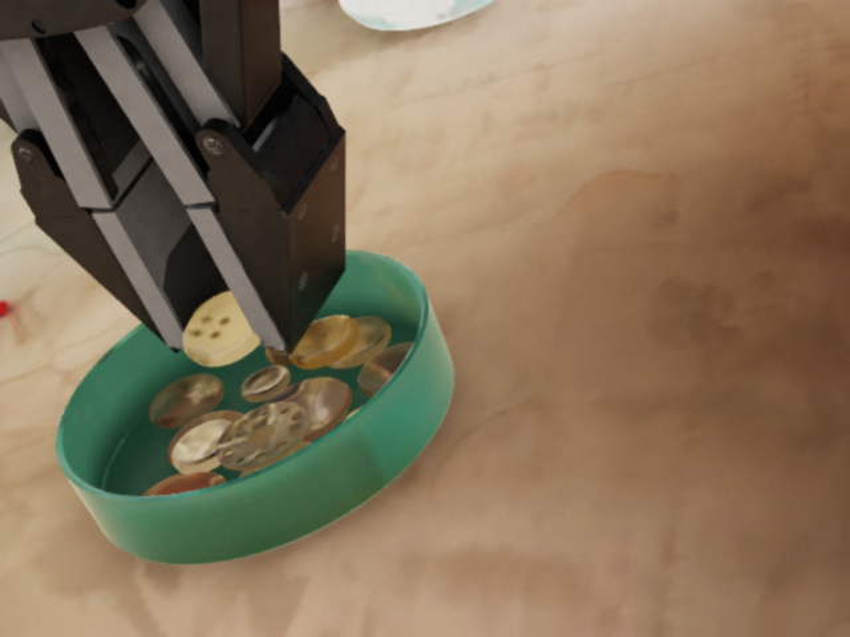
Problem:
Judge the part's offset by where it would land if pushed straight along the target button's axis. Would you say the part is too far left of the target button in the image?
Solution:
Yes

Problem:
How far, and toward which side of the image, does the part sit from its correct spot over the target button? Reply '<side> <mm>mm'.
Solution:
left 6.0mm

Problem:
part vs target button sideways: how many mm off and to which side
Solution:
6.0 mm, left

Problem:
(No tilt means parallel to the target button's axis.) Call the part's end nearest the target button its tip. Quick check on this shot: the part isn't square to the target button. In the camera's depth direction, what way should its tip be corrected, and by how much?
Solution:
Toward the camera, 9°

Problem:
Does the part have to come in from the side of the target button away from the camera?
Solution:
No

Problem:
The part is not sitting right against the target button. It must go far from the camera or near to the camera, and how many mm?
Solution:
Far from the camera, by 6.8 mm.

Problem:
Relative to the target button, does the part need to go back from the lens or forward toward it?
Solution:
Back from the lens, 6.8 mm.

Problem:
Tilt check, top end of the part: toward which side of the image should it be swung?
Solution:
Right
